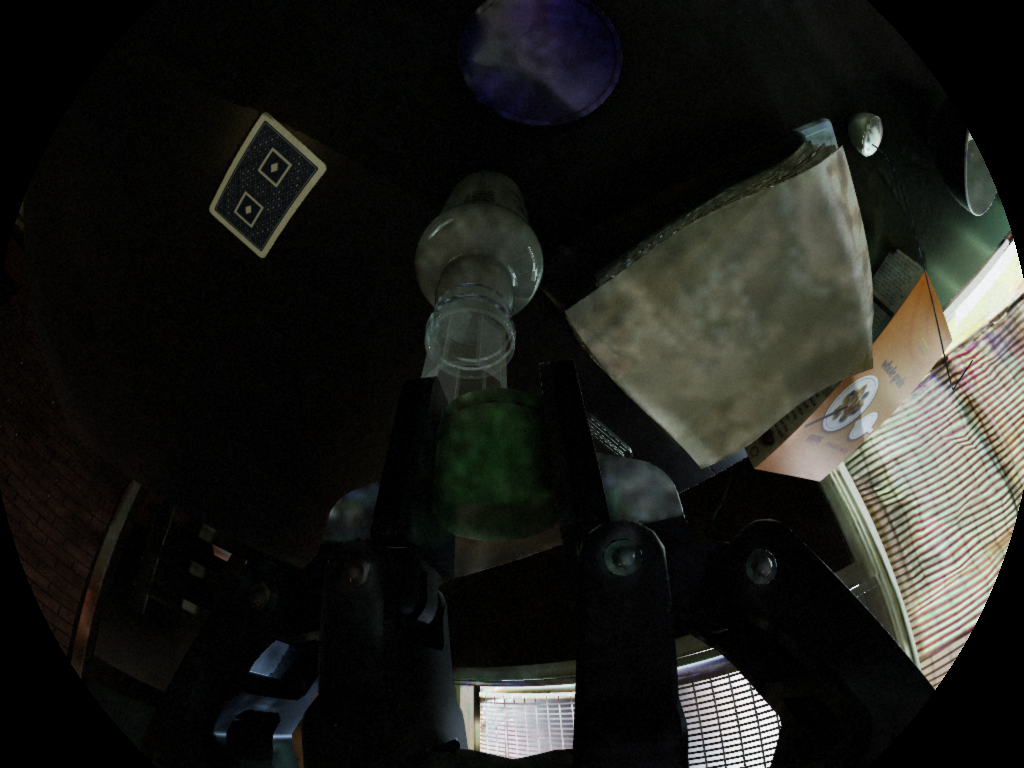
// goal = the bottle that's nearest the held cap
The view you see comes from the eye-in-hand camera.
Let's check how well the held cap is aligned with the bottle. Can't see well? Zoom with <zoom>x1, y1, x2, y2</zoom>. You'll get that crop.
<zoom>370, 320, 610, 560</zoom>
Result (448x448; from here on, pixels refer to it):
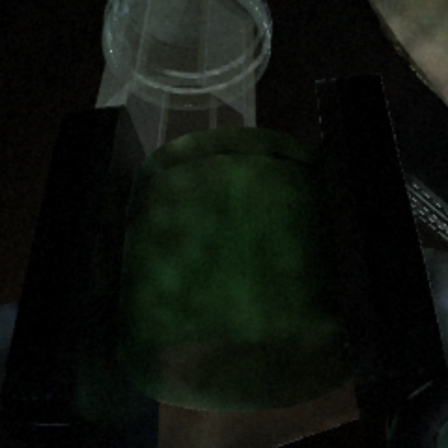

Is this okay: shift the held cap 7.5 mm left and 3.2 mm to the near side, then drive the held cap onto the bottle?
Not yet. Tilt the held cap's back end 3.5° to the near side, pivoting on its leading end. Then make that move, and guide it straight on.
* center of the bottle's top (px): (176, 137)
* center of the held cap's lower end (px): (236, 196)
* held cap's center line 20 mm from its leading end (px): (239, 352)
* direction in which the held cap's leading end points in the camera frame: [-0.04, -0.73, 0.68]
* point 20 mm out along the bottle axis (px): (164, 276)
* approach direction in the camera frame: [-0.03, -0.69, 0.73]
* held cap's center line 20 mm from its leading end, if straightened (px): (236, 347)
